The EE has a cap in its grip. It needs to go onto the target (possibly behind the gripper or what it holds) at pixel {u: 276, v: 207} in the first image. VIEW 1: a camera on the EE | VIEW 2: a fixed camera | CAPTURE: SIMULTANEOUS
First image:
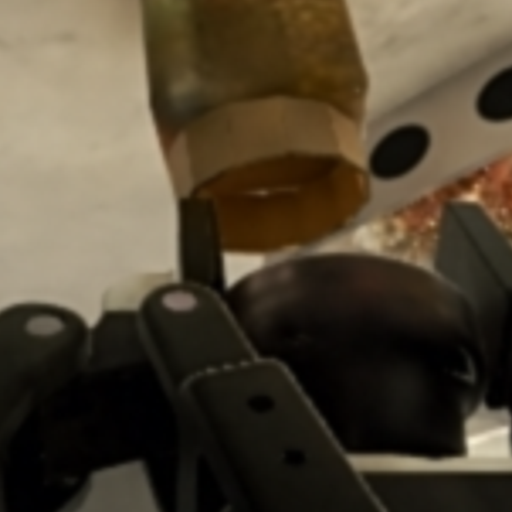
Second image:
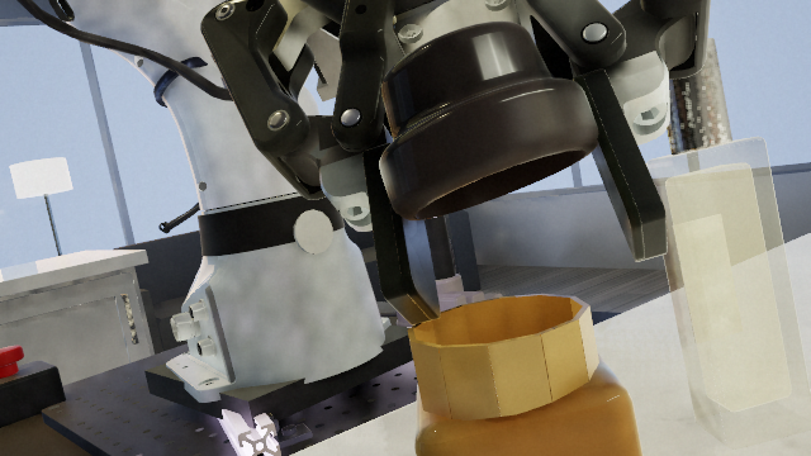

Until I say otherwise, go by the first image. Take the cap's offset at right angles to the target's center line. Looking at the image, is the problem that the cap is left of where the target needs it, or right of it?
It's right of it.
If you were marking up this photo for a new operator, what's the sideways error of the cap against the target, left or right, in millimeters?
Right, 6 mm
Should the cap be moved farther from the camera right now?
Yes
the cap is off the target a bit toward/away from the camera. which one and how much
toward, 4 mm
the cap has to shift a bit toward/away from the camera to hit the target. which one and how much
away, 4 mm
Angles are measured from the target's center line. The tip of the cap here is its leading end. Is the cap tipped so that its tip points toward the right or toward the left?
Its tip points toward the right.
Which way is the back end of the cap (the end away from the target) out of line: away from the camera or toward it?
Toward it
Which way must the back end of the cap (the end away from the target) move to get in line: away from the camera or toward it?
Away from the camera
